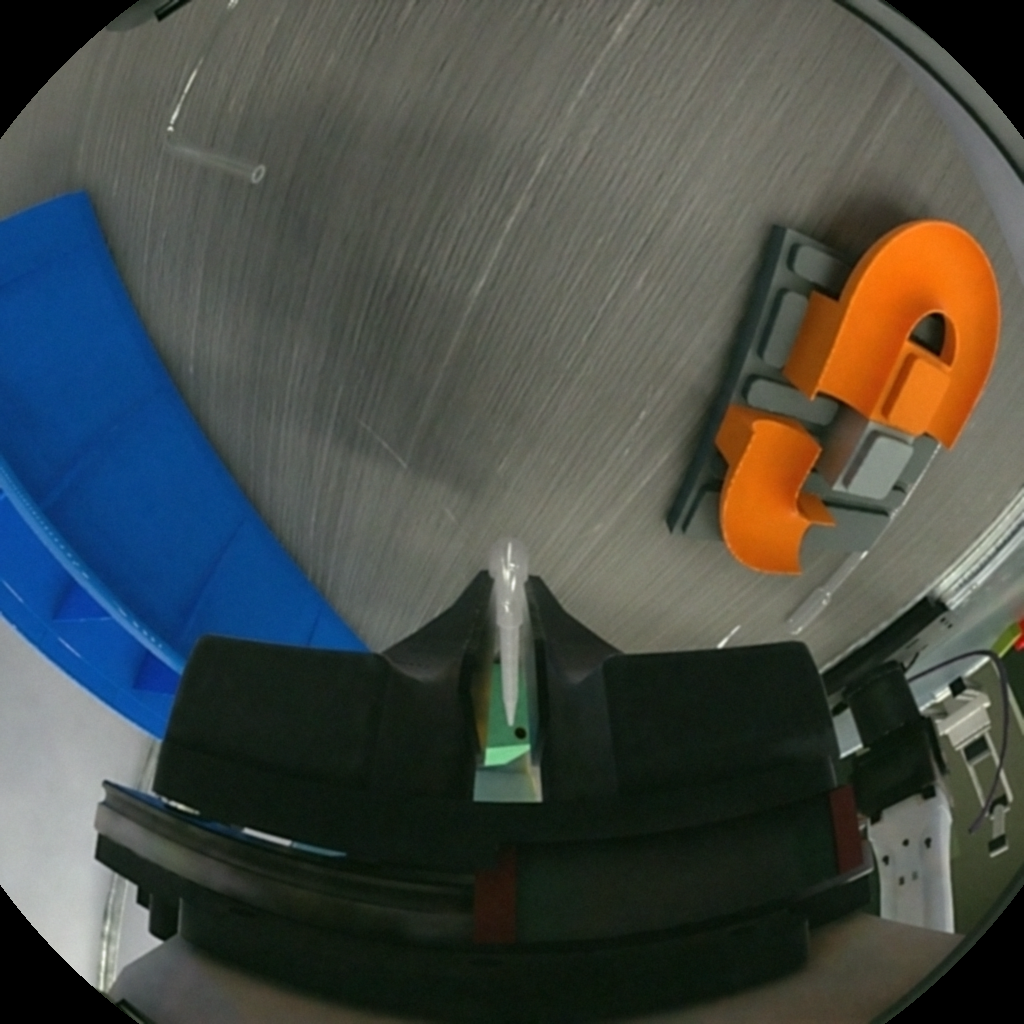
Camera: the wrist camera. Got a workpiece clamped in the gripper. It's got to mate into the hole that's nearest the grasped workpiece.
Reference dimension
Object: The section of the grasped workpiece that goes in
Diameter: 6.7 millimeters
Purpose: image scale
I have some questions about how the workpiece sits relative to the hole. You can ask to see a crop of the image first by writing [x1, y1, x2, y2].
[470, 670, 570, 770]
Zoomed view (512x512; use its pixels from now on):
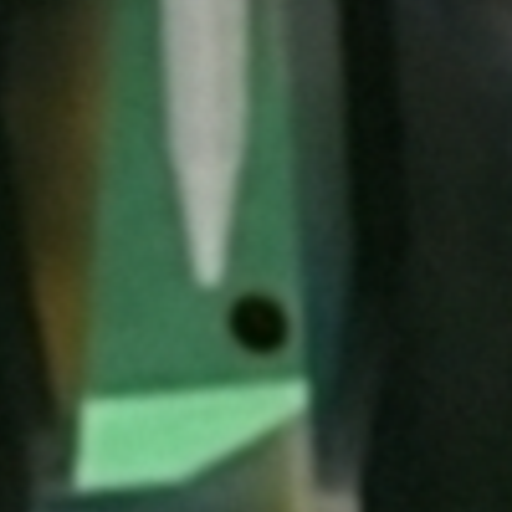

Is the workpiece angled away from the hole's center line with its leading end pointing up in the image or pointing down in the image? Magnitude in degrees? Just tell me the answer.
Down, 15°

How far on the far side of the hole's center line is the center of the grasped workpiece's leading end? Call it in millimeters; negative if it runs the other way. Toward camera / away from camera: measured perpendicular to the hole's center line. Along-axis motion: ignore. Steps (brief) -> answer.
Leading end at (208, 274), hole at (259, 323)
Gap along the axis ≈ 2.4 mm
Pushed straight in, it lands at (199, 281)
Its miss has a component of 20.5 px towards the camera
Scale that way ≈ 7.4 px/mm
Offset = 20.5 / 7.4 = 2.8 mm
So: -2.8

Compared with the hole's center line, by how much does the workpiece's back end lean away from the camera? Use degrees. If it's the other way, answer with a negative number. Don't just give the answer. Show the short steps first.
Leading end at (208, 274)
50 mm back along its center line: (206, 104)
If it were straight, that would be at (418, 111)
The difference has a component of 136.6 px towards the camera
At about 8.48 px/mm, that's 136.6 / 8.48 = 16.1 mm
Its back end leans asin(16.1 / 50) = 19° that way, so its leading end points away from the camera
So: -19

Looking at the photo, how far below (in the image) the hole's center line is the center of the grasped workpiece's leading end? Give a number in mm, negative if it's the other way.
-8.1

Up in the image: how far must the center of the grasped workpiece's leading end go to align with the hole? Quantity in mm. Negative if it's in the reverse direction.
-8.1
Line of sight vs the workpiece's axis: 19°
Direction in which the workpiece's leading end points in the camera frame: [0.00, 0.73, 0.68]
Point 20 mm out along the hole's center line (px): (337, 269)
